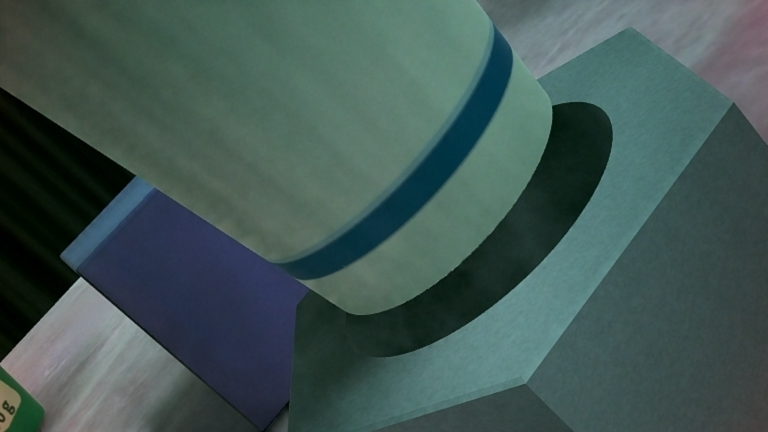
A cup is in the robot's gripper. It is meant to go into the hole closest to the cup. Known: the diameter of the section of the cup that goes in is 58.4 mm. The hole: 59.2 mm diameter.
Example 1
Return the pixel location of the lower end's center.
(436, 195)
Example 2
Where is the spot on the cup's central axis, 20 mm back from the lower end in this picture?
(356, 120)
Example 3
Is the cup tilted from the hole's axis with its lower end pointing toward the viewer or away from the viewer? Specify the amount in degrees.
3 deg away
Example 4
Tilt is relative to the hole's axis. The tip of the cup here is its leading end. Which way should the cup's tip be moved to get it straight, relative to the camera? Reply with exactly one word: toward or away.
toward
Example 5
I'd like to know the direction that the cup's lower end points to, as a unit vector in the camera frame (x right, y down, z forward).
[0.70, 0.62, 0.36]
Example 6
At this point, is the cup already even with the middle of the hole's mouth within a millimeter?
No
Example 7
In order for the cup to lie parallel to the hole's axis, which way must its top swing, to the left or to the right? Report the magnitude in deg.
3 deg right
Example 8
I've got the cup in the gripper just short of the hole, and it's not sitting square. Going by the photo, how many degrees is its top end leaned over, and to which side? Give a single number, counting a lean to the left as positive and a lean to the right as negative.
3°
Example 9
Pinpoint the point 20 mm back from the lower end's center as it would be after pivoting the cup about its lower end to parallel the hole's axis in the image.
(359, 115)
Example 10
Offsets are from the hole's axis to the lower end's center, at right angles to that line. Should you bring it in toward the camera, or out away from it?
In toward the camera
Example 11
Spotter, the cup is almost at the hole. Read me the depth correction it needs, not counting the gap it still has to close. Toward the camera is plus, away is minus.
+3.4 mm
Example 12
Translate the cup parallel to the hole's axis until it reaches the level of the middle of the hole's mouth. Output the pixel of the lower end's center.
(461, 221)
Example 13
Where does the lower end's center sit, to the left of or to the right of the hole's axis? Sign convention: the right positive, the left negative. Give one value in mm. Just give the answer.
-0.9
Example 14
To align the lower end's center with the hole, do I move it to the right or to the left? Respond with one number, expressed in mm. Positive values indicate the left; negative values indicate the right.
-0.9
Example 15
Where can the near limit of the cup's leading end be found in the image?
(482, 243)
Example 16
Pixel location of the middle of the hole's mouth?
(470, 222)
